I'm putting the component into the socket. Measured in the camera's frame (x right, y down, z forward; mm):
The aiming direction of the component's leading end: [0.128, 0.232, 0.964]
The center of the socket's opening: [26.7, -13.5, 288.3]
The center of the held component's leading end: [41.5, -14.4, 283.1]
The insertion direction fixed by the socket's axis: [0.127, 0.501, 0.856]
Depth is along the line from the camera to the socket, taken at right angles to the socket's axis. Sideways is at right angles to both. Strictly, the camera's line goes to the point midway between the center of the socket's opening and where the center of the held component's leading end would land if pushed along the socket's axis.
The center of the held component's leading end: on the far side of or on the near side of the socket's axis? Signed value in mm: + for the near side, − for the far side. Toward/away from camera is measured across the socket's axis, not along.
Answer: 1.5
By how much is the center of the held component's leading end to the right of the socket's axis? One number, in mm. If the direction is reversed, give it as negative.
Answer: 15.3
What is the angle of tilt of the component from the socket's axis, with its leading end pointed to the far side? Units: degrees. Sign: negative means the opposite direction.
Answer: 17
